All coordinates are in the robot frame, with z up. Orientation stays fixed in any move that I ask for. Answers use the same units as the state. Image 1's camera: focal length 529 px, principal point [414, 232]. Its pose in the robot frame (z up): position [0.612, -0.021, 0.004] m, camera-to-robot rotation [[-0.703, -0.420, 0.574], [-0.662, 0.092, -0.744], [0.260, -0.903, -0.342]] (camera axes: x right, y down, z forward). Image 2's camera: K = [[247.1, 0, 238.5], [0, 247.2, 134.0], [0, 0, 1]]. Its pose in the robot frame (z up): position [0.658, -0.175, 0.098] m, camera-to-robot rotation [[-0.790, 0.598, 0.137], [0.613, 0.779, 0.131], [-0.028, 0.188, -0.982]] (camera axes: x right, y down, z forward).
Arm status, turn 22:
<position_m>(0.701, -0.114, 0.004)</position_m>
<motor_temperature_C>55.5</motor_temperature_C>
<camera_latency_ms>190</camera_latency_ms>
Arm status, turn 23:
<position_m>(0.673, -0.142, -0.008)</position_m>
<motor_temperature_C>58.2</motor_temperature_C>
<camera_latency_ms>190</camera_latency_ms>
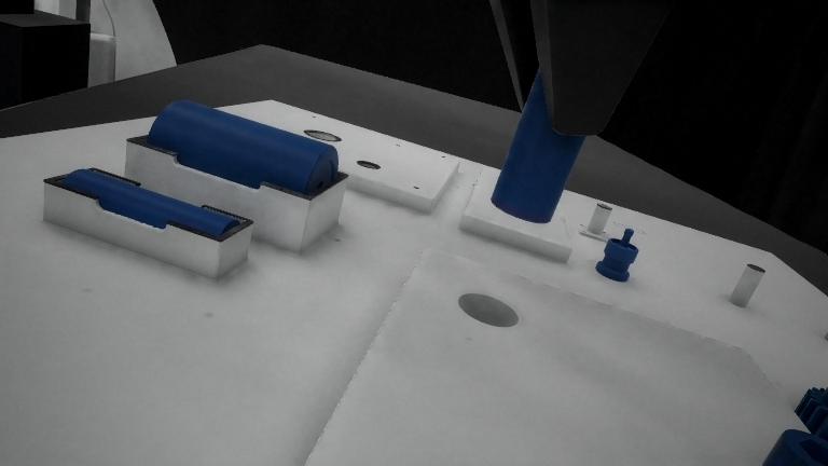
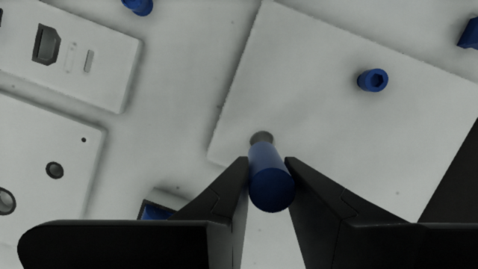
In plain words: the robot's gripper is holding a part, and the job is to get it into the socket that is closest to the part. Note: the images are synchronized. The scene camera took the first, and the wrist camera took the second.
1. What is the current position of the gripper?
(0.673, -0.142, -0.008)

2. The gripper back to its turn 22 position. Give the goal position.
(0.701, -0.114, 0.004)

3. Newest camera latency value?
190 ms
